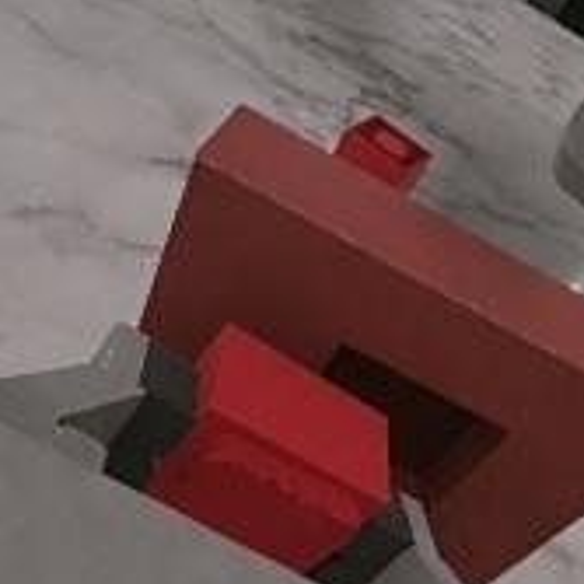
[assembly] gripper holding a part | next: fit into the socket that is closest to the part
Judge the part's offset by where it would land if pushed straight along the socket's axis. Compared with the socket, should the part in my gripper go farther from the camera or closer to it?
It should go farther from the camera.
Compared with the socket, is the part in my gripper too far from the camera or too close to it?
It's too close to the camera.
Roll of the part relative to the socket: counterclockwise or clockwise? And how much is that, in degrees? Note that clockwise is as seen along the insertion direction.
clockwise, 11°
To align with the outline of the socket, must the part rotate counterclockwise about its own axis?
yes
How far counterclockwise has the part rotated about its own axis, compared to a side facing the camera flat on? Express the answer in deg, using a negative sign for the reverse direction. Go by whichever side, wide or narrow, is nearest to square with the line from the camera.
-27
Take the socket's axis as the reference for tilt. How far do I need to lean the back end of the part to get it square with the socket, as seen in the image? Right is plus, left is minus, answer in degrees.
-10°
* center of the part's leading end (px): [258, 425]
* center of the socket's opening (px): [380, 445]
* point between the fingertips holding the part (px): [252, 441]
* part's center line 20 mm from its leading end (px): [244, 516]
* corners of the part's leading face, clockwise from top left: [229, 320], [388, 416], [280, 507], [137, 434]
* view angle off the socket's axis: 44°
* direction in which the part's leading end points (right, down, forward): [0.09, -0.71, 0.70]
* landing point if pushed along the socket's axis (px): [268, 402]
